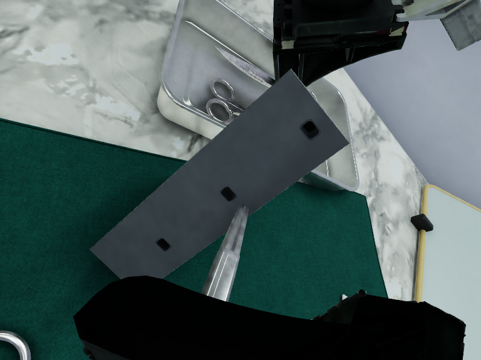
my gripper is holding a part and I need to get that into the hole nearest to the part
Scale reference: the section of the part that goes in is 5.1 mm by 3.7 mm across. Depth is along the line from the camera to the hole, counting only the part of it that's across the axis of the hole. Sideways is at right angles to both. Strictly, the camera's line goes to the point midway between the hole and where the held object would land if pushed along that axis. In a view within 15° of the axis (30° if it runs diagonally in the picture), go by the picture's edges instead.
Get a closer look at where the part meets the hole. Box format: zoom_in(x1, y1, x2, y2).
zoom_in(170, 140, 310, 280)
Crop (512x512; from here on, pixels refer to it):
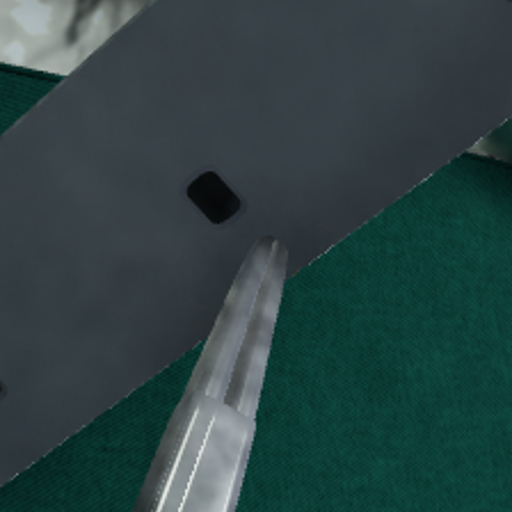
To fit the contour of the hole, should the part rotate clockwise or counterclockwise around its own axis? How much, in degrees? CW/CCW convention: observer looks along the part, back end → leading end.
Clockwise, 15.9 deg
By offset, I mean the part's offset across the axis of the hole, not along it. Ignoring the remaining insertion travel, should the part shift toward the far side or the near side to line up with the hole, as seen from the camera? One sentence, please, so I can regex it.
It should shift toward the far side.
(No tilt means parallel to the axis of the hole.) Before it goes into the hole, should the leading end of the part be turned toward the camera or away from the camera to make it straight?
away
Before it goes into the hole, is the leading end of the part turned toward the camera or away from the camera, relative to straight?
toward
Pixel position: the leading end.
(272, 241)
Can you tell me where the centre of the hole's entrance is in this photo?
(213, 197)
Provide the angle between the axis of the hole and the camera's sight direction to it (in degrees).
25.9 deg
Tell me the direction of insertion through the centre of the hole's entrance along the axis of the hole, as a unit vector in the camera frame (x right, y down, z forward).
[0.16, -0.34, 0.92]
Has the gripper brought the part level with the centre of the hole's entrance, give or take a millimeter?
No
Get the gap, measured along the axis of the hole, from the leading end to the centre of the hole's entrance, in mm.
15.7 mm
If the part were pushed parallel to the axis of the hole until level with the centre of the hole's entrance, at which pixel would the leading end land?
(294, 179)
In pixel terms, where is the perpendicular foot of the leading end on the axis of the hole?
(180, 261)
